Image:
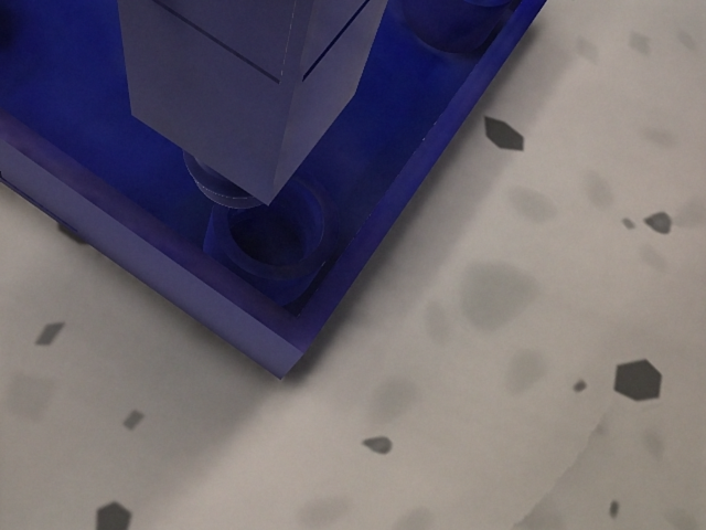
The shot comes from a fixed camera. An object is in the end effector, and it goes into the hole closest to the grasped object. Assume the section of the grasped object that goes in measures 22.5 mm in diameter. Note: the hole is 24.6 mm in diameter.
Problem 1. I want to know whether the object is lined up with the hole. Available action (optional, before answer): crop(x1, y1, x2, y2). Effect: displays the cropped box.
crop(60, 0, 410, 350)
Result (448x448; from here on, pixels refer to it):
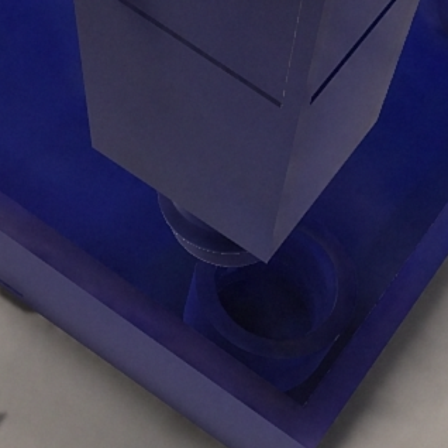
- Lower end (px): (229, 213)
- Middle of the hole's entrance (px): (277, 281)
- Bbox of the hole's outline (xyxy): [215, 224, 337, 339]
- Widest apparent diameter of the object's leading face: 123 px
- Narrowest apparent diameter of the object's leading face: 107 px
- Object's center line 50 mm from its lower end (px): (253, 27)
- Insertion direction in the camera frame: [-0.27, 0.33, 0.90]
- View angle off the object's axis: 27.5°
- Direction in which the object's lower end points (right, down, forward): [-0.19, 0.35, 0.92]
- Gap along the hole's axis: 29 mm
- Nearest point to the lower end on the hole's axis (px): (307, 215)
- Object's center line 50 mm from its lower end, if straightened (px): (284, 34)
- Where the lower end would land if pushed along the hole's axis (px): (209, 280)

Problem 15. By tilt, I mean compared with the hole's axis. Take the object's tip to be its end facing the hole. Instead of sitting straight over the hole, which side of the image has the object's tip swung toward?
Right

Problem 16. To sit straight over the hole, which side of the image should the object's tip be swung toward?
Left

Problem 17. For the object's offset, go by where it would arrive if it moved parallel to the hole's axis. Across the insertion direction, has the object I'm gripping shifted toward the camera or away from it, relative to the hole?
It has shifted toward the camera.
